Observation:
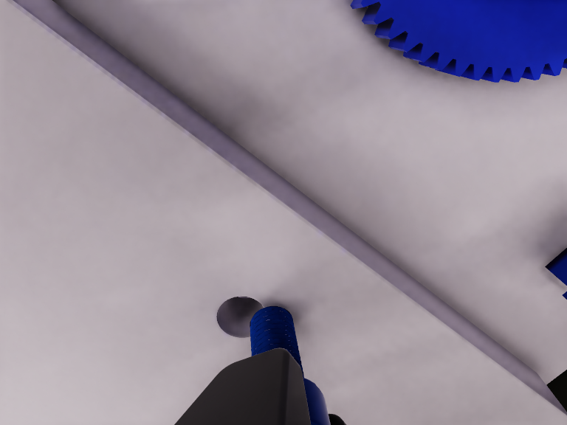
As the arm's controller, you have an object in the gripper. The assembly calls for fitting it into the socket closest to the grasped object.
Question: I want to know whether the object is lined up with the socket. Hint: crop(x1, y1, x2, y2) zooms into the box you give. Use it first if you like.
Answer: crop(180, 230, 360, 410)
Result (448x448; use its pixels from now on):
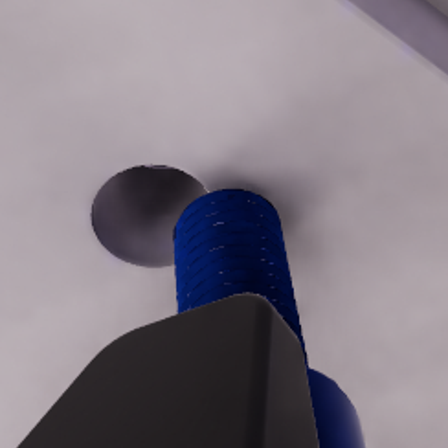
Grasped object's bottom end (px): (227, 229)
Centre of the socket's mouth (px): (153, 218)
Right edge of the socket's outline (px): (214, 220)
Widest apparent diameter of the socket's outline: 121 px
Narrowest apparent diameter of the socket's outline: 99 px
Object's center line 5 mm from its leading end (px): (232, 272)
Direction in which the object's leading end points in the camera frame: [-0.09, -0.39, 0.92]
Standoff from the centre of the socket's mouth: 1.3 mm
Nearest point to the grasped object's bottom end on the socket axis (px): (152, 229)
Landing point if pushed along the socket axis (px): (227, 219)

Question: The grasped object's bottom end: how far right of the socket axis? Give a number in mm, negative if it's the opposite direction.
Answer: 5.6

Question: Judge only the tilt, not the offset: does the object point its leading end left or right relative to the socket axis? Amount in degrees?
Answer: Left, 4°

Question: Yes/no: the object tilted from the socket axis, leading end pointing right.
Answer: No
